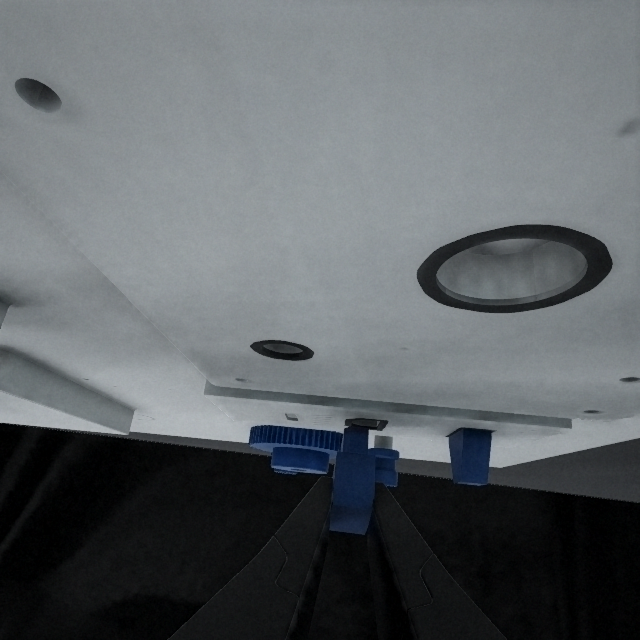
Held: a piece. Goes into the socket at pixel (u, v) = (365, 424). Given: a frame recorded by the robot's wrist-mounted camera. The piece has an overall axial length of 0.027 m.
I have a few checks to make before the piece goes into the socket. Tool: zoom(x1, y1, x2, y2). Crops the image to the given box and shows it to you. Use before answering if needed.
zoom(250, 360, 440, 550)
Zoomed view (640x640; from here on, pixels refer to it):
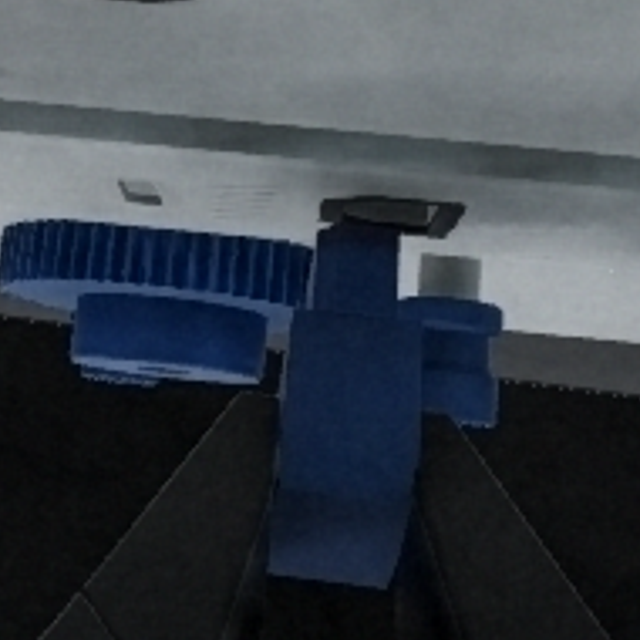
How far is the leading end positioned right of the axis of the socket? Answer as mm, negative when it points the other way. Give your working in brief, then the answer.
Leading end at [350, 266], socket at [388, 216]
Gap along the axis ≈ 7.0 mm
Pushed straight in, it lands at [355, 196]
Its miss has a component of 34.8 px left
Scale that way ≈ 9.52 px/mm
Offset = 34.8 / 9.52 = 3.7 mm
Final answer: -3.7
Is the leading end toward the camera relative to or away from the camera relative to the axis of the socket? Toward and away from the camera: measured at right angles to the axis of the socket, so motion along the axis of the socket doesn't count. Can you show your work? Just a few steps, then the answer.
Leading end at [350, 266], socket at [388, 216]
Gap along the axis ≈ 7.0 mm
Pushed straight in, it lands at [355, 196]
Its miss has a component of 17.3 px toward the camera
Scale that way ≈ 1.65 px/mm
Offset = 17.3 / 1.65 = 10.5 mm
Final answer: toward
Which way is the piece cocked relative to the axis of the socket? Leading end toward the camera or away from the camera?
away
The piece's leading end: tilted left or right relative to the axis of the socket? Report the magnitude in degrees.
left, 1°
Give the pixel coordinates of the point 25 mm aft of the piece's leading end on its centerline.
[336, 518]
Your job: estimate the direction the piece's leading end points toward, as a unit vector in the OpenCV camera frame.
[0.10, -0.72, 0.68]
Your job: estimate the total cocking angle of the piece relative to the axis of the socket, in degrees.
21°
